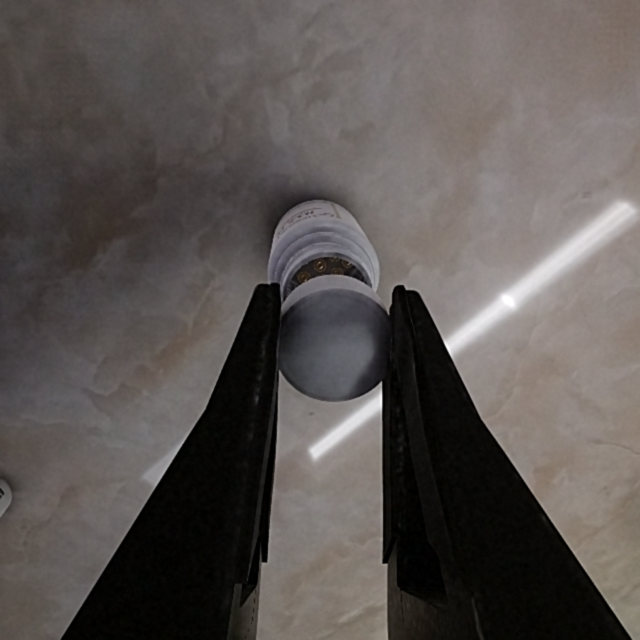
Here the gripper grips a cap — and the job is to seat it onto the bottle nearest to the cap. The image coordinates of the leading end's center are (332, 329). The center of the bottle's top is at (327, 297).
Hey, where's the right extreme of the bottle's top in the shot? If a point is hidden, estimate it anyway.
(373, 288)

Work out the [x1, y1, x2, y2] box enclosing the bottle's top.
[282, 252, 372, 337]

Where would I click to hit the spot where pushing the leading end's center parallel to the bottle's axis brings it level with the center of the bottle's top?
(330, 317)

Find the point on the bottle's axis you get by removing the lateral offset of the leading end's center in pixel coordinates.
(330, 307)

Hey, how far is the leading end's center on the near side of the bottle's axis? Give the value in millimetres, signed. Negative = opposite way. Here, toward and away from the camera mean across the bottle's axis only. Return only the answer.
-6

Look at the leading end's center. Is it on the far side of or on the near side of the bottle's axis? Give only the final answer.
Far side

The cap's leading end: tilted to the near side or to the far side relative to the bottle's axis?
Far side

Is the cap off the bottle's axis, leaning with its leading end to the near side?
No
